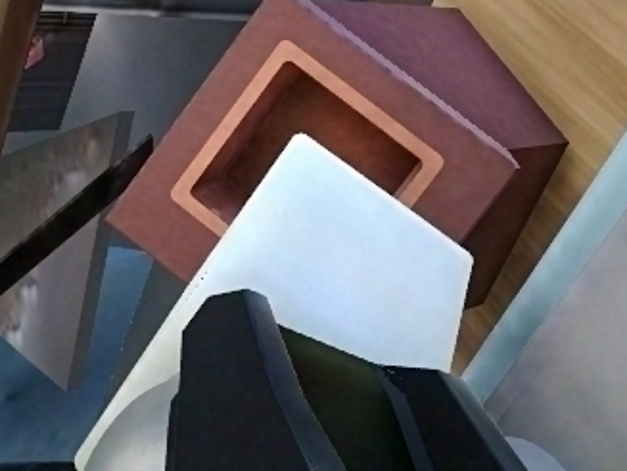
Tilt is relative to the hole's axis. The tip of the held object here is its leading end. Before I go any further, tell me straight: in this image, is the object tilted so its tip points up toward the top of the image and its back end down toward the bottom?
Yes

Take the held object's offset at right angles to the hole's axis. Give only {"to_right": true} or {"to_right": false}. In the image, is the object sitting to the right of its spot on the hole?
{"to_right": true}

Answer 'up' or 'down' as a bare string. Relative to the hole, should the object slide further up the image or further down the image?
up

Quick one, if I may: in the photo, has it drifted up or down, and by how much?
Down, 10.8 mm

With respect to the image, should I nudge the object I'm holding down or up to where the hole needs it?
up
